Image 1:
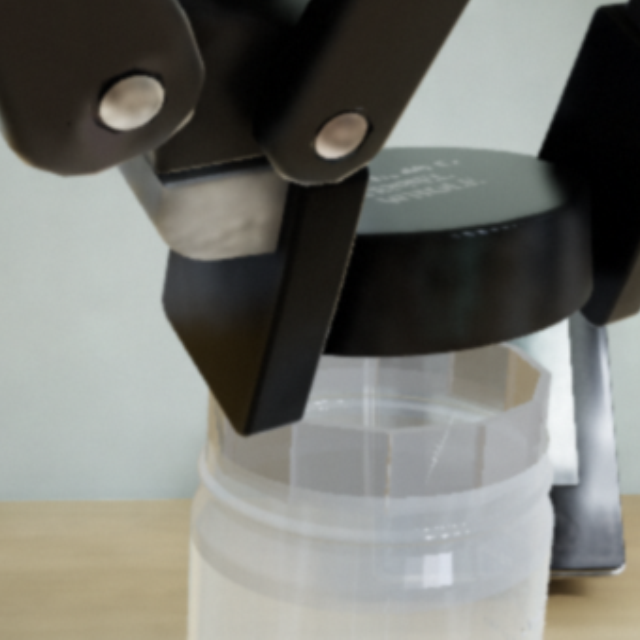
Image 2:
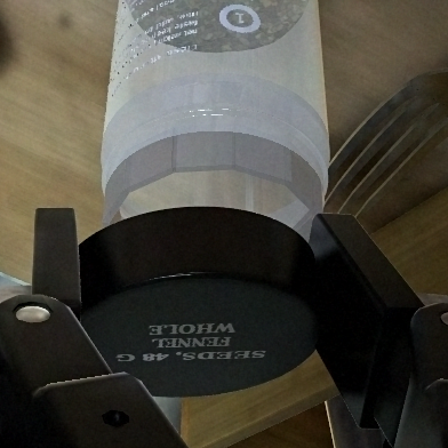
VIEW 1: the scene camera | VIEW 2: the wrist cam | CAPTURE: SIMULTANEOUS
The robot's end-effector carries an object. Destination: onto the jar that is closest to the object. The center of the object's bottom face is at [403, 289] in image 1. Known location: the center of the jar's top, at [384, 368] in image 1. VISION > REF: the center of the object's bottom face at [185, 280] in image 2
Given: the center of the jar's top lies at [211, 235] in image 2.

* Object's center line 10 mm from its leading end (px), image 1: [399, 211]
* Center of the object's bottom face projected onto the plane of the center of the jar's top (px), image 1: [399, 356]

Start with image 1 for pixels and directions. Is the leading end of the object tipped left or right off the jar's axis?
Right

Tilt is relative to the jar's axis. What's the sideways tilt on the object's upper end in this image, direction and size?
Left, 6°
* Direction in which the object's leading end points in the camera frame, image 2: [0.01, -0.83, 0.55]
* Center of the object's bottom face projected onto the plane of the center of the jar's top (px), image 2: [186, 242]

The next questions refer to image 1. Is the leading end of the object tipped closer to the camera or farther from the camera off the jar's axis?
Farther
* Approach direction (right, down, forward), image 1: [-0.09, 0.97, 0.24]
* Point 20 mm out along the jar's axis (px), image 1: [393, 208]

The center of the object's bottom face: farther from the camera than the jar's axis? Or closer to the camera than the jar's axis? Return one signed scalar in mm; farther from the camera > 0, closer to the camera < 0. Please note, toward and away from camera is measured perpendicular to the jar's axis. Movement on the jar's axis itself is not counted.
4.9
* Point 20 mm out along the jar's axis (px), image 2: [209, 326]

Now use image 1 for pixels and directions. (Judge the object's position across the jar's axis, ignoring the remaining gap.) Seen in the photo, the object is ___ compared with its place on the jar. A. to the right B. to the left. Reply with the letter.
A

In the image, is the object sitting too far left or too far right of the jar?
Right
